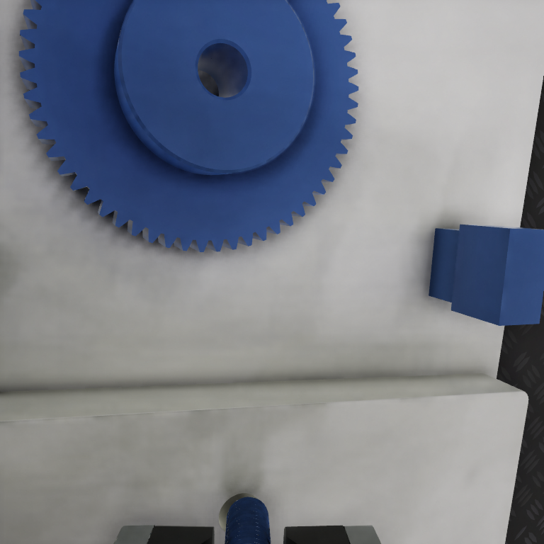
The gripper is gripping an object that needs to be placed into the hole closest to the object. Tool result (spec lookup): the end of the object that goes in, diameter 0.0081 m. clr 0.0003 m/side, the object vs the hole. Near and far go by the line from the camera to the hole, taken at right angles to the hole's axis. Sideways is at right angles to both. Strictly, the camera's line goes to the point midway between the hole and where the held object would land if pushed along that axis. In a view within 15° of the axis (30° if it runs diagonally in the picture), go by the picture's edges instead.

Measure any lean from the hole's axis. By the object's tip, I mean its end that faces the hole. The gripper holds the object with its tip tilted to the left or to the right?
The tip is tilted to the right.
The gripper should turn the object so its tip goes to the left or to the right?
So the tip goes to the left.
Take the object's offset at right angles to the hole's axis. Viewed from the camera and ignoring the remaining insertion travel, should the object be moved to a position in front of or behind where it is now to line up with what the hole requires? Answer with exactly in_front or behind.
behind
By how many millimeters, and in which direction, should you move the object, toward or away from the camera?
2.3 mm away from the camera
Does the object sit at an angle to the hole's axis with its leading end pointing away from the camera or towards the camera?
away
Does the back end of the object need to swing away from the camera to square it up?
Yes
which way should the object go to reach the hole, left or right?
left
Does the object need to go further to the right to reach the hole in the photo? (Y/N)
N
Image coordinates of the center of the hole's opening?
(240, 514)
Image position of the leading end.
(247, 515)
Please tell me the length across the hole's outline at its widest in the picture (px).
45
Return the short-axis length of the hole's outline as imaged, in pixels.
36
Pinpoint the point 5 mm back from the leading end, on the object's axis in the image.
(247, 529)
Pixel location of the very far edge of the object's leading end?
(255, 534)
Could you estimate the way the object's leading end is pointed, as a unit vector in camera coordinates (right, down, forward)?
[-0.05, -0.03, 1.00]
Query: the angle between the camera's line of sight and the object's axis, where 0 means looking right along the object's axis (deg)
28
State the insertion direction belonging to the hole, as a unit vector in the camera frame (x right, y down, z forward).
[-0.35, -0.15, 0.92]
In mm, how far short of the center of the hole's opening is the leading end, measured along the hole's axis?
4.6 mm
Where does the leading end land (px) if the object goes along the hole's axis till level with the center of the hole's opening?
(240, 502)
